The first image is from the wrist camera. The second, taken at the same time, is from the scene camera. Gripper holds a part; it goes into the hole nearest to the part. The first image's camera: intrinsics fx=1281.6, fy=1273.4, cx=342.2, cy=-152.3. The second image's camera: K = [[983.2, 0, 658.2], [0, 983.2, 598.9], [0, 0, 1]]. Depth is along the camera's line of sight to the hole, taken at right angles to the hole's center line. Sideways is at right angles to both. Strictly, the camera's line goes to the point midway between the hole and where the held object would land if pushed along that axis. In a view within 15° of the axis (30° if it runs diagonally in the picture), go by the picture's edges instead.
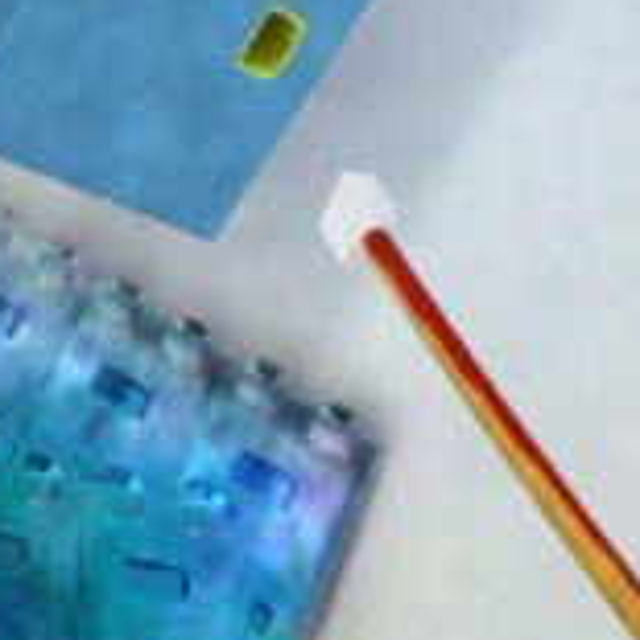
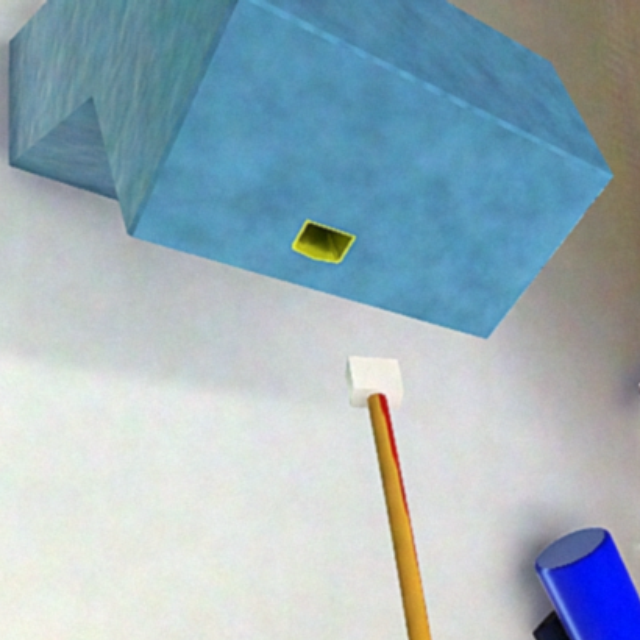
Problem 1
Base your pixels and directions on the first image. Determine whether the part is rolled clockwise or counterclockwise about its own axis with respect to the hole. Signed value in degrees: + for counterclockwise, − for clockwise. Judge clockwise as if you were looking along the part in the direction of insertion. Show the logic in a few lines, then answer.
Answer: Across its leading end, its midline runs from (329, 197) to (366, 200)
Matched to the hole, that would run from (332, 191) to (362, 206)
So it's rolled about 20° counterclockwise
=> 20
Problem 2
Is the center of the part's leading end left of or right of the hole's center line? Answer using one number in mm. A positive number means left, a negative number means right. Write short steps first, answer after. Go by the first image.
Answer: Leading end at (347, 199), hole at (272, 43)
Gap along the axis ≈ 28.1 mm
Pushed straight in, it lands at (216, 57)
Its miss has a component of 50.0 px left
Scale that way ≈ 9.84 px/mm
Offset = 50.0 / 9.84 = 5.1 mm
=> 5.1
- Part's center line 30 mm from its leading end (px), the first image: (512, 493)
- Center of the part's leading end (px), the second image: (370, 367)
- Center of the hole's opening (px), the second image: (322, 243)
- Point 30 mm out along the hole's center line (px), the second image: (384, 413)
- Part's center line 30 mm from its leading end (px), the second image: (415, 565)
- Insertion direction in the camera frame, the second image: [-0.39, -0.84, 0.39]
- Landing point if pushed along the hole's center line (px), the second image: (311, 205)
